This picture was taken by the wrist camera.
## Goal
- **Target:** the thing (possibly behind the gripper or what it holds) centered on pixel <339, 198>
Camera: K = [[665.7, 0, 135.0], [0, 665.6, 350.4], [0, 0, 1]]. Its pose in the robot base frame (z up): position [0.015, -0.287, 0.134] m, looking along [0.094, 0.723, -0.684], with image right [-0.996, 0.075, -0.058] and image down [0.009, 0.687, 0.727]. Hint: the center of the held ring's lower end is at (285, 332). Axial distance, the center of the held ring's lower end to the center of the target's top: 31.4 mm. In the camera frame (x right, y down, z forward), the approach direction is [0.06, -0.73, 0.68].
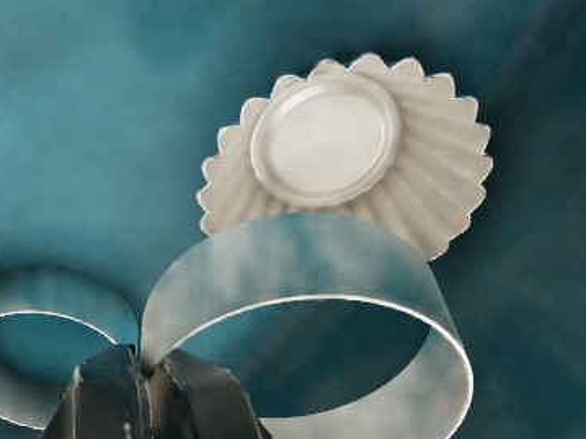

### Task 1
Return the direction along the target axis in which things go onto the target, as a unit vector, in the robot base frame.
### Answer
[0.00, 0.00, -1.00]
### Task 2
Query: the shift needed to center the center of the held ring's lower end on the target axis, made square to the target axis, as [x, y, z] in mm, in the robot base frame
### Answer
[-12.7, -4.3, 0.0]
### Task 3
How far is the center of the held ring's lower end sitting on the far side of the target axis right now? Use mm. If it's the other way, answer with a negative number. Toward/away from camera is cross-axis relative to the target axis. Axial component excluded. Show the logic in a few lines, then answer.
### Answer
Leading end at (285, 332), target at (339, 198)
Gap along the axis ≈ 31.4 mm
Pushed straight on, it lands at (270, 219)
Its miss has a component of 3.8 px further from the camera
Scale that way ≈ 4.24 px/mm
Offset = 3.8 / 4.24 = 0.9 mm
Answer: 0.9
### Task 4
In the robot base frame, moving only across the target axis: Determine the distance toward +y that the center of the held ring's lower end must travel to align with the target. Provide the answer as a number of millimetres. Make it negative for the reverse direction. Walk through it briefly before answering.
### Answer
Move to the right ≈ 13.4 mm, along [-0.97, -0.26, 0.00]
Move further from the camera ≈ -0.9 mm, along [-0.26, 0.97, 0.00]
y: 13.4 × -0.26 + -0.9 × 0.97 = -4.4 mm
Answer: -4.4
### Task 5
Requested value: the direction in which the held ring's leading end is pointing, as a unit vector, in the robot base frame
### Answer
[0.02, 0.00, -1.00]
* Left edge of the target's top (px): (200, 232)
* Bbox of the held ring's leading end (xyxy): [142, 211, 438, 420]
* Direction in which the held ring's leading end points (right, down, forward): [0.04, -0.73, 0.69]
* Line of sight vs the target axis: 36°
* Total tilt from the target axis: 1°
